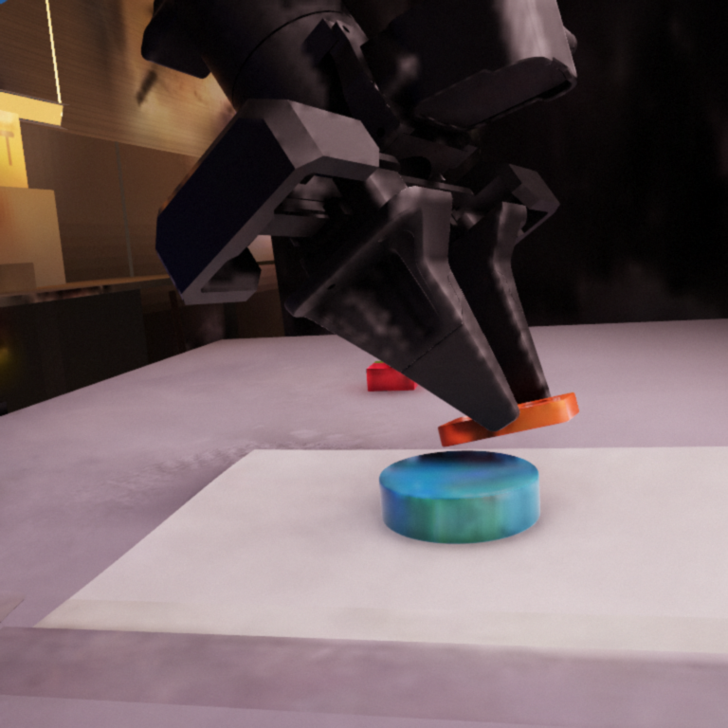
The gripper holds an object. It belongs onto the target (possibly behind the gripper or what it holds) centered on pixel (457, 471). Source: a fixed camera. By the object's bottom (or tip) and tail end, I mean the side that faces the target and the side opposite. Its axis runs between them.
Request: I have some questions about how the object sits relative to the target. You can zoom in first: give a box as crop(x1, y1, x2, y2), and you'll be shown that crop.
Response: crop(328, 250, 728, 650)
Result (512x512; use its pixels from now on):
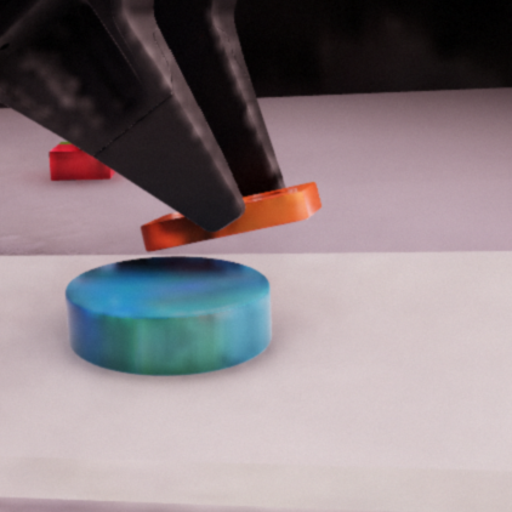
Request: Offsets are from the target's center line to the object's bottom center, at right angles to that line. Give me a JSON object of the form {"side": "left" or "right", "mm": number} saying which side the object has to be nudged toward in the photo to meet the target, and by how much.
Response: {"side": "left", "mm": 18.3}
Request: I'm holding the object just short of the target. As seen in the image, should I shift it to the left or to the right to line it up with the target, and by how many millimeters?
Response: To the left, 18.3 mm
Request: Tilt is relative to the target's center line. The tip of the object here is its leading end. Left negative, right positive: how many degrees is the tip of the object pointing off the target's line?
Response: 12°
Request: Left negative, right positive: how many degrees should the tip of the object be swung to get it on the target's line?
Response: -12°
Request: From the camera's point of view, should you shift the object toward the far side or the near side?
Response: The near side
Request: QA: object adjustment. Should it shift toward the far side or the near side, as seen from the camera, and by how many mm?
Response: Near side, 14.8 mm
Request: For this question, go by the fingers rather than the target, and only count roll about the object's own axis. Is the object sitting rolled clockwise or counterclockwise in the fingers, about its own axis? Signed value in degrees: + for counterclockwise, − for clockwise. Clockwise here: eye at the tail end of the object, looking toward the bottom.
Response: 9
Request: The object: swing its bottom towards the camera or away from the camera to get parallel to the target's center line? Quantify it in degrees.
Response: 9 degrees away
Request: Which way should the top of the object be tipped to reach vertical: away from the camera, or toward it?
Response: toward
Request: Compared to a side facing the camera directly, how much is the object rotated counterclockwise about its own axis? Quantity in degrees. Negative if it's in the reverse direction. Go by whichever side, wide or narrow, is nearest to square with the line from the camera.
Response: -15
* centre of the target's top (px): [165, 283]
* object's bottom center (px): [234, 229]
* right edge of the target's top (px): [270, 281]
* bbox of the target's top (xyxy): [65, 255, 270, 317]
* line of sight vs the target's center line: 73 degrees
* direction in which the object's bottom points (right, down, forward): [0.24, 0.97, -0.04]
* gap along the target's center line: 9.7 mm
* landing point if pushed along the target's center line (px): [236, 265]
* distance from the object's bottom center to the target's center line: 23.6 mm
